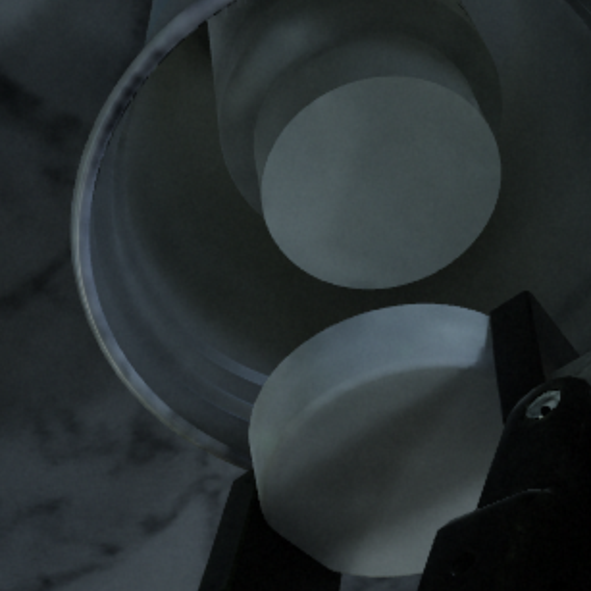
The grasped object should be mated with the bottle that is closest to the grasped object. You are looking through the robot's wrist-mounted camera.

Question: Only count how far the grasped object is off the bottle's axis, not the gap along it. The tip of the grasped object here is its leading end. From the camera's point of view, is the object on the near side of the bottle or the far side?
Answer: The far side.
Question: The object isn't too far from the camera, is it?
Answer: Yes, it is.
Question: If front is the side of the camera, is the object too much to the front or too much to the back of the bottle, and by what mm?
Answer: Too much to the back, 21.4 mm.
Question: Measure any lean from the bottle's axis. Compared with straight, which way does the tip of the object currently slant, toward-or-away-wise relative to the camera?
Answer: Toward the camera
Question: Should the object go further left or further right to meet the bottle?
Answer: right
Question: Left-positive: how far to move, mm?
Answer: -7.6 mm
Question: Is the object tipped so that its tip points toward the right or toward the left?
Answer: Its tip points toward the left.
